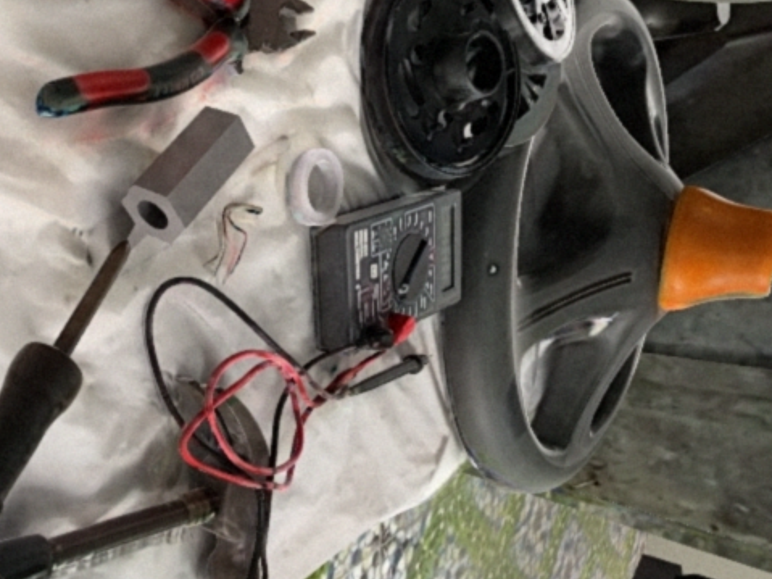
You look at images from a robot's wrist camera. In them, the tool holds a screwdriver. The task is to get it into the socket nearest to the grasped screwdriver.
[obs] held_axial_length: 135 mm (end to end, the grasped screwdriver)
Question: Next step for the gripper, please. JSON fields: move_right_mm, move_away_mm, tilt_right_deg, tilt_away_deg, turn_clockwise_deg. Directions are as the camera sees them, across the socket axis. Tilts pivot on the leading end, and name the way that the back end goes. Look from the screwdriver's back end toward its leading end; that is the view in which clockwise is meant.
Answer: {"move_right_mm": 0.4, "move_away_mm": 3.8, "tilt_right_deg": -7, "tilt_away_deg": 8, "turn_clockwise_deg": 0}
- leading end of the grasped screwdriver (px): (128, 240)
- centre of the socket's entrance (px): (152, 215)
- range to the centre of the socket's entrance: 22.9 cm
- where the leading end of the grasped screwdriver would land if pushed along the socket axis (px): (155, 209)
